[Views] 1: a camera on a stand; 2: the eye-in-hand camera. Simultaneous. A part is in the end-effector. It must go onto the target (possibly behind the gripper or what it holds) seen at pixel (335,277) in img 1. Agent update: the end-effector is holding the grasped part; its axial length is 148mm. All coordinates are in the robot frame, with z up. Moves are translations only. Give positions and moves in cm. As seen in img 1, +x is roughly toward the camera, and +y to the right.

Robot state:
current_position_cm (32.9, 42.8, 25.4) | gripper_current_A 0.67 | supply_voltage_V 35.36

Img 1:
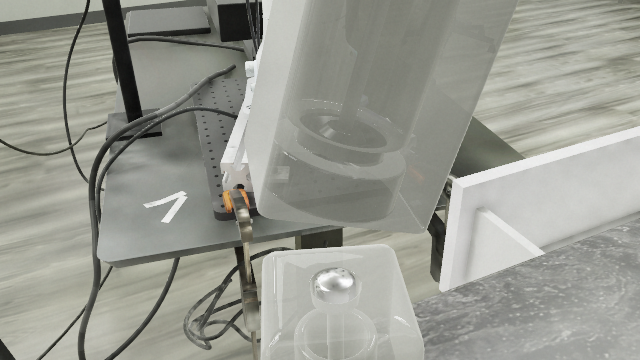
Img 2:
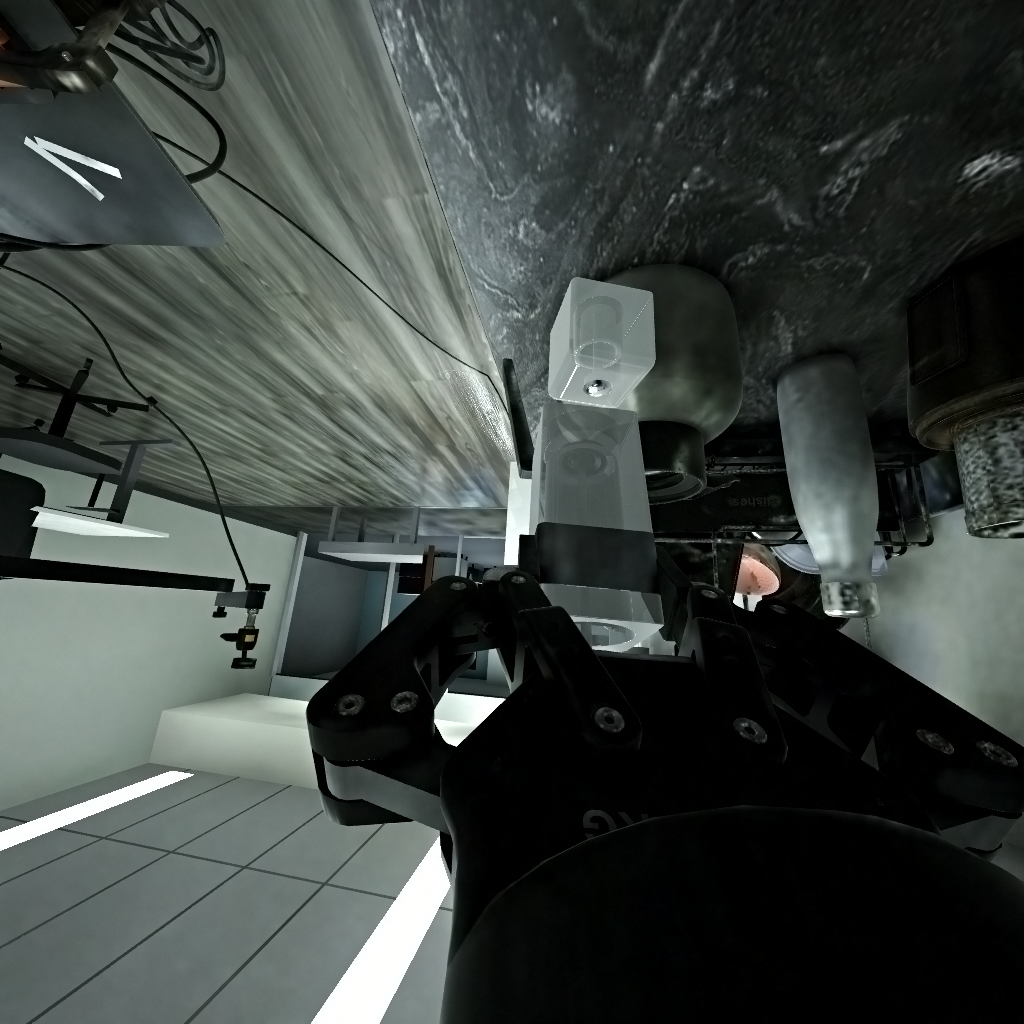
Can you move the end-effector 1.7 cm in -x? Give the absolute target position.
(31.2, 42.8, 25.4)

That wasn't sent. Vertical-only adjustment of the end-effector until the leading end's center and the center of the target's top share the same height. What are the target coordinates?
(32.9, 42.8, 22.6)

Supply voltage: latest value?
35.36 V
